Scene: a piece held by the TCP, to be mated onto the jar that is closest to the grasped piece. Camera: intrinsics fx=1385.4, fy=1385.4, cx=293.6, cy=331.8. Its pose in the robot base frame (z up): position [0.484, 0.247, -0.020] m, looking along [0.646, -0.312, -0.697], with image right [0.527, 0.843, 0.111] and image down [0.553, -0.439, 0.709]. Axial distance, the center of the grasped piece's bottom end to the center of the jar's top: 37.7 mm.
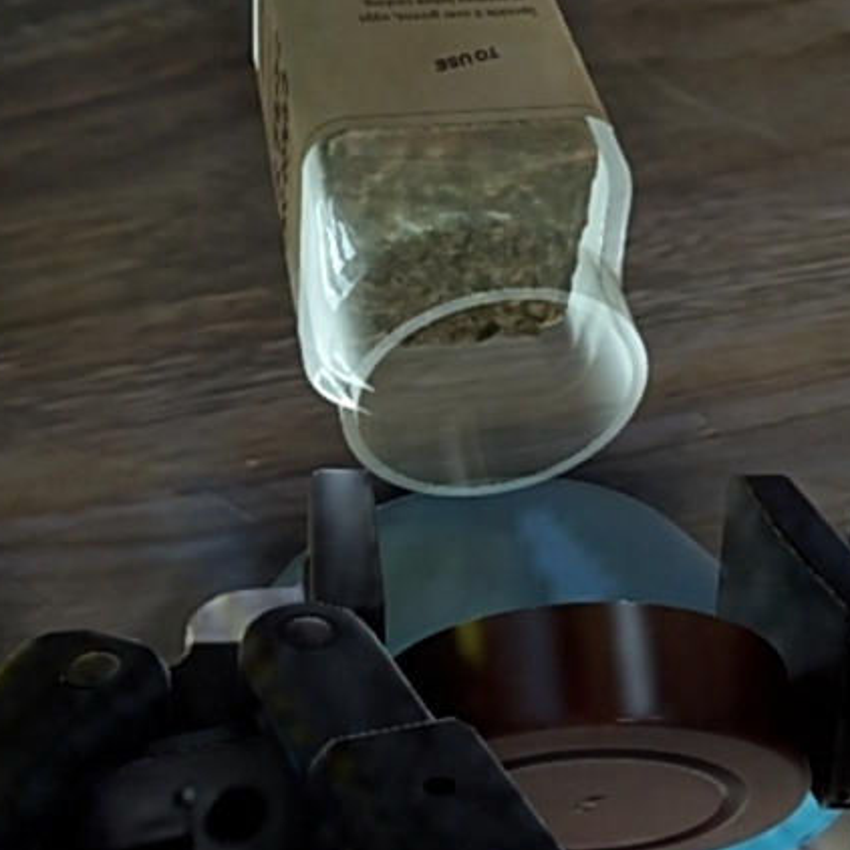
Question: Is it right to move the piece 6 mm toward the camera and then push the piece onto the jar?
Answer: Not yet. Swing the piece's back end 9° right and 4° toward the camera, pivoting on its leading end. Then make that move, and slide it straight on.
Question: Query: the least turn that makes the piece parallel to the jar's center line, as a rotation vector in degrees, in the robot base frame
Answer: [-9, -2, 0]
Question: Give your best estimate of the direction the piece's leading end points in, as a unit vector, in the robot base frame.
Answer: [-0.03, 0.16, -0.99]
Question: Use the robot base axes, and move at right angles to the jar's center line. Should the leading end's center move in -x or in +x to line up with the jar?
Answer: -x
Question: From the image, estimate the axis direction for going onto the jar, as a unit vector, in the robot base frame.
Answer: [0.00, 0.00, -1.00]
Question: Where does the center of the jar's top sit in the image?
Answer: (494, 399)
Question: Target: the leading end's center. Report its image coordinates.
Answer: (574, 694)
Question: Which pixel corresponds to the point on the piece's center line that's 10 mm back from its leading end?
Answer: (585, 785)
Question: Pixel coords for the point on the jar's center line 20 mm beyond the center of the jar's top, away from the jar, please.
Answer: (531, 529)
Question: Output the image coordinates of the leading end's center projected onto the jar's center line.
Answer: (570, 666)
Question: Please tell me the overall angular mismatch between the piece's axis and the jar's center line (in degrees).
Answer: 9°
